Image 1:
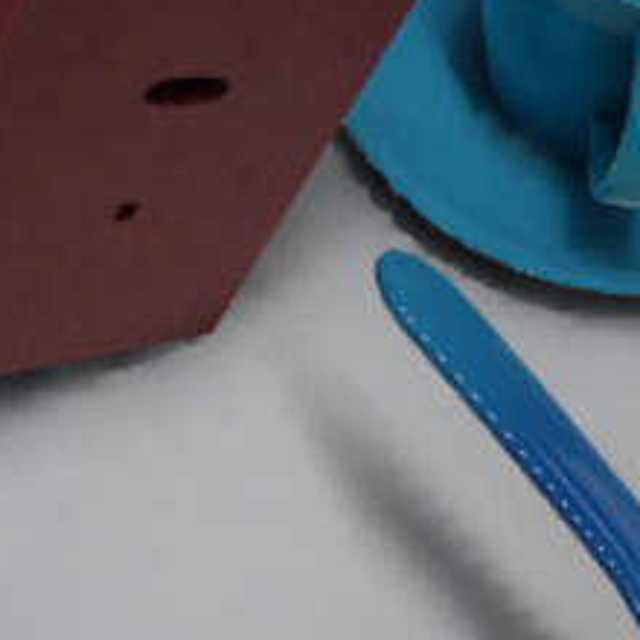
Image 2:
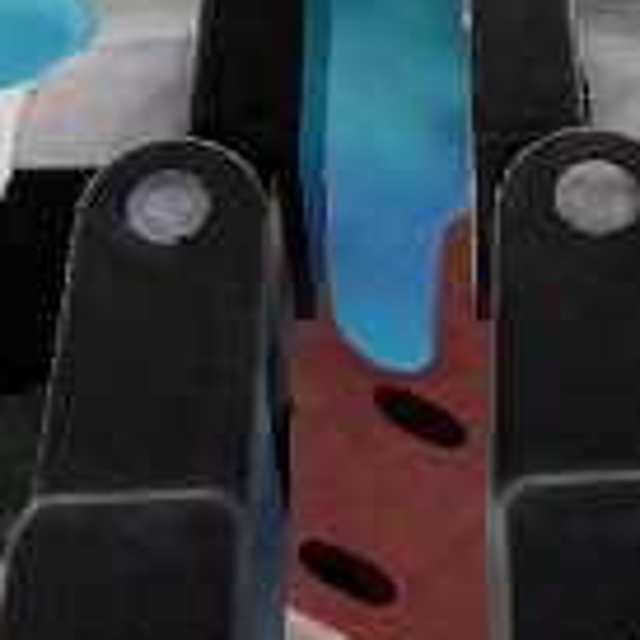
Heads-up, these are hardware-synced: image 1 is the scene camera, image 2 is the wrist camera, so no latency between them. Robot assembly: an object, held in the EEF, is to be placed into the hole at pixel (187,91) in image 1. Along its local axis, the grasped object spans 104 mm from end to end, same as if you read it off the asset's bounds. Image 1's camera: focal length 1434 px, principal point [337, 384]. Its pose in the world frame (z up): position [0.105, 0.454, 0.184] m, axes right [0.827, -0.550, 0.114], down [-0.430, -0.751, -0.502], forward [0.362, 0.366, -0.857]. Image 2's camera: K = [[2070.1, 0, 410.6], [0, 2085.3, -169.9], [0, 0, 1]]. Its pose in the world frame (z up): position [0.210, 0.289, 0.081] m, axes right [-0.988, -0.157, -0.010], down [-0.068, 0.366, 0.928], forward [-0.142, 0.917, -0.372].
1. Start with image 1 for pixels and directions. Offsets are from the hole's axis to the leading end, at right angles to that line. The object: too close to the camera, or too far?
Too far

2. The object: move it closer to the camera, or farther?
Closer

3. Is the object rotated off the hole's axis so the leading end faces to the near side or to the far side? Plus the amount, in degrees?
near side, 14 deg

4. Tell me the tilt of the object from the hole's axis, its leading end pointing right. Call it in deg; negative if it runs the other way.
-2

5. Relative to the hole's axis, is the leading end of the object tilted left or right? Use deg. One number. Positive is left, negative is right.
2
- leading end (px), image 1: [384, 254]
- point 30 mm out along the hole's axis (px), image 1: [324, 272]
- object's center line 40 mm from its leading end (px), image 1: [611, 522]
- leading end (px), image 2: [383, 357]
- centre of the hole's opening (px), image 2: [420, 417]
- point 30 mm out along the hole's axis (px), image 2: [463, 387]
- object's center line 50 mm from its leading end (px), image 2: [384, 175]
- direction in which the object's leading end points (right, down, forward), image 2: [-0.01, 0.54, 0.84]
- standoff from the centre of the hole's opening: 29.7 mm
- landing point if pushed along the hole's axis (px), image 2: [349, 389]
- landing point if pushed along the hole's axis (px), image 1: [249, 82]
